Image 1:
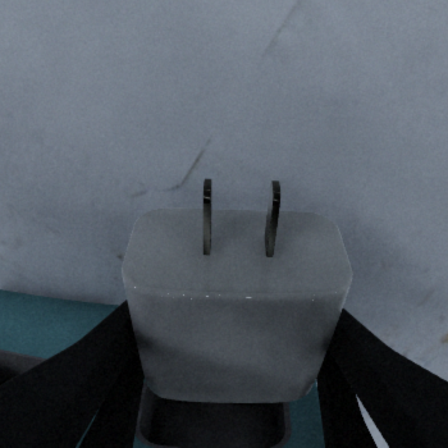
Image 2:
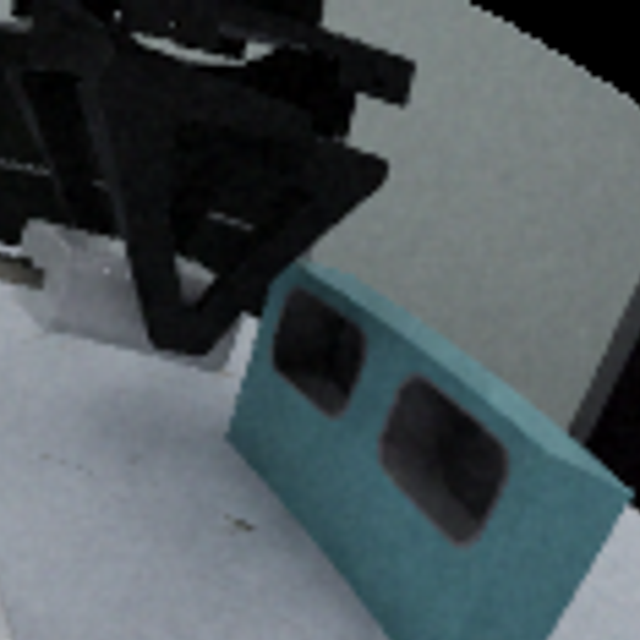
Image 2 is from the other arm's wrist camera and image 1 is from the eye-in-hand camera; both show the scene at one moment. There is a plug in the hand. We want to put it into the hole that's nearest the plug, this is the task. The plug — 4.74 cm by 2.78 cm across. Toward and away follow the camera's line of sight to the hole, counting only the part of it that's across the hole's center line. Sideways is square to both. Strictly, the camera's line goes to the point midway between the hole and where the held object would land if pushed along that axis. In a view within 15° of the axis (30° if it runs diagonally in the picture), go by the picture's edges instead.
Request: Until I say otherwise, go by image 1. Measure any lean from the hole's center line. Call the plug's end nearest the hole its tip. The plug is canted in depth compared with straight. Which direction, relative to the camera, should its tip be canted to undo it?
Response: Toward the camera

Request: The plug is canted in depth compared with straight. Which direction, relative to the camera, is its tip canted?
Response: Away from the camera

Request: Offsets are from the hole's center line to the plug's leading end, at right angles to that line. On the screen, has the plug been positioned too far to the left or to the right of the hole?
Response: It has been positioned too far to the right.
